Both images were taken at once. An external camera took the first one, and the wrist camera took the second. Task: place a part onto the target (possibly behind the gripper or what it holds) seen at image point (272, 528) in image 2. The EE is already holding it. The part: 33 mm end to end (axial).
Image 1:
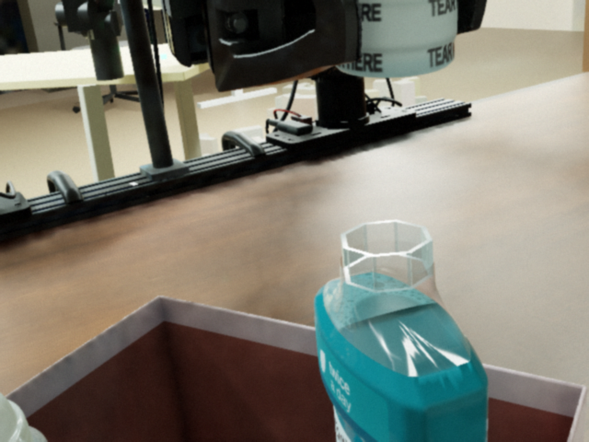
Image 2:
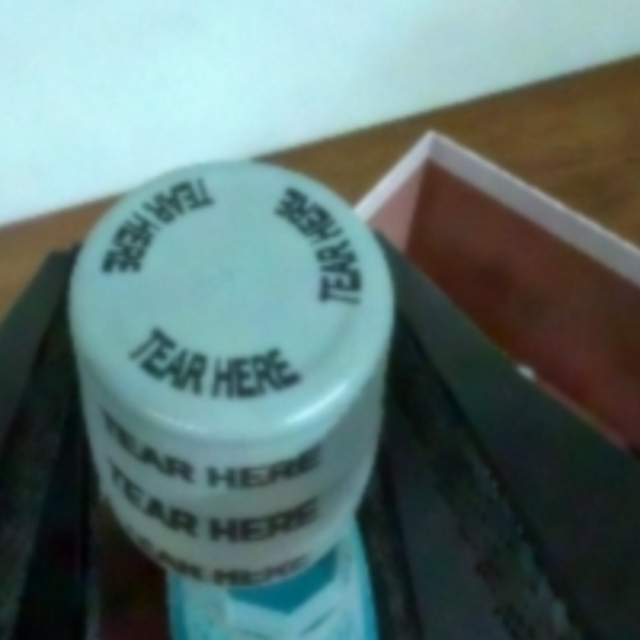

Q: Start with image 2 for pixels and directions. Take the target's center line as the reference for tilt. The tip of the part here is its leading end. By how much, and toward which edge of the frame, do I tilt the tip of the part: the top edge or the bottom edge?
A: 5° toward the top edge
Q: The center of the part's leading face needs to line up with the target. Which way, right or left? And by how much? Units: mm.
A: 6 mm right
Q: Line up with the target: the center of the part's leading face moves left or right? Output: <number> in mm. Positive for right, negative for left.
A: 6
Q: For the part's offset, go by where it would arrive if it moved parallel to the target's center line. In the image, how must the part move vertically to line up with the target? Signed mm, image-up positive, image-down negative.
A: +4 mm
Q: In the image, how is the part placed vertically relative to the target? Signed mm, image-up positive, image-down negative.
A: -4 mm
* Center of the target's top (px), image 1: (385, 237)
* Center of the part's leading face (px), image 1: (393, 63)
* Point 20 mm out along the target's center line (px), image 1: (381, 169)
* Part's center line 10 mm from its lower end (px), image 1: (392, 24)
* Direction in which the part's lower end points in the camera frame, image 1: [0.07, 0.89, 0.44]
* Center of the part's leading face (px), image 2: (233, 438)
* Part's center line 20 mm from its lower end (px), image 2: (231, 345)
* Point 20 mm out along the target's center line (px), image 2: (276, 484)
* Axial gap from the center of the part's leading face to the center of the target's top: 47 mm
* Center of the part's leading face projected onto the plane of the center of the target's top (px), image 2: (236, 555)
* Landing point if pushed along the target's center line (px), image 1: (400, 228)
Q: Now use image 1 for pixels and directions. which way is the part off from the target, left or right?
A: right
